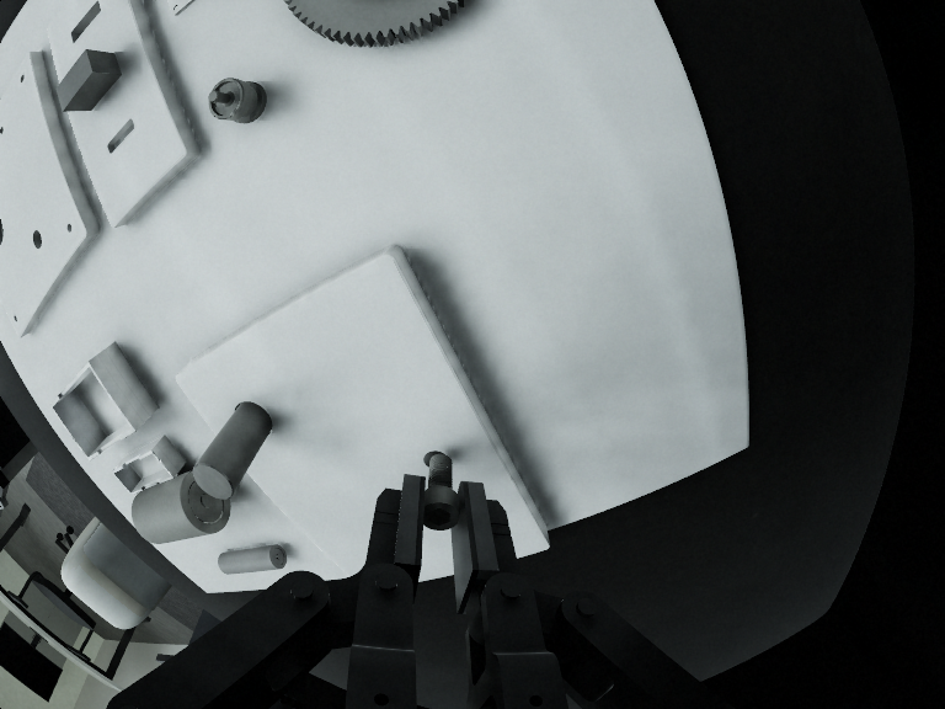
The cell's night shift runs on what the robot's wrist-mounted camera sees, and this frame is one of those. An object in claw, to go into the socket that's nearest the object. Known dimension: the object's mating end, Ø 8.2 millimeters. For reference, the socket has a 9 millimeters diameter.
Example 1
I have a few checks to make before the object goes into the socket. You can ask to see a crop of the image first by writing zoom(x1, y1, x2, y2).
zoom(380, 420, 530, 570)
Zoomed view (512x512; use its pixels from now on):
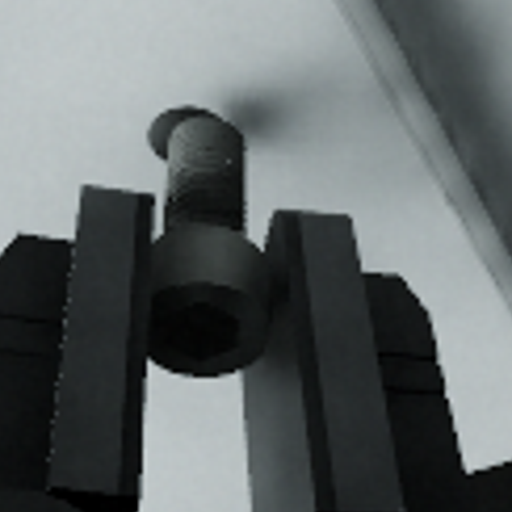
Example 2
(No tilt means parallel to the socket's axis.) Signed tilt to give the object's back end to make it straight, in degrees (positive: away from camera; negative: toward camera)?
+4.3°
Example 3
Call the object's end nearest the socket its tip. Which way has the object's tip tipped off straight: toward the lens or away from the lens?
Away from the lens, by 4.3°.
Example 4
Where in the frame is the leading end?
(207, 144)
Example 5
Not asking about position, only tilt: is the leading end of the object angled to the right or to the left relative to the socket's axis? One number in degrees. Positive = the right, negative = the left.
-1.3
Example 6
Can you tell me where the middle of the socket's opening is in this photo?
(189, 138)
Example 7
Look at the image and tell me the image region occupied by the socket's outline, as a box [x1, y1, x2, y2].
[149, 108, 230, 168]
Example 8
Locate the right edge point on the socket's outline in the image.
(230, 142)
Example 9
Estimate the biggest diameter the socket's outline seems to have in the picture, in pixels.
82 px
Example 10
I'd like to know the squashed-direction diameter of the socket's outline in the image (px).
60 px
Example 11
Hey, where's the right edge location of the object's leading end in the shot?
(246, 147)
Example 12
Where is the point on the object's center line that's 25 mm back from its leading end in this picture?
(202, 308)
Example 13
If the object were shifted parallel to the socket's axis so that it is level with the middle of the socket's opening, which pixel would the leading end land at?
(209, 116)
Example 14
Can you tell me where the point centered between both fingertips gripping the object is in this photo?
(200, 321)
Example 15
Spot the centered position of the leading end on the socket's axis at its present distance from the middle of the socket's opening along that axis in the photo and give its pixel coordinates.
(187, 167)
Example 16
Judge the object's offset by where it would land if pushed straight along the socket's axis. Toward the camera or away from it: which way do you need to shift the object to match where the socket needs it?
Away
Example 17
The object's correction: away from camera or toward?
Away from the camera.
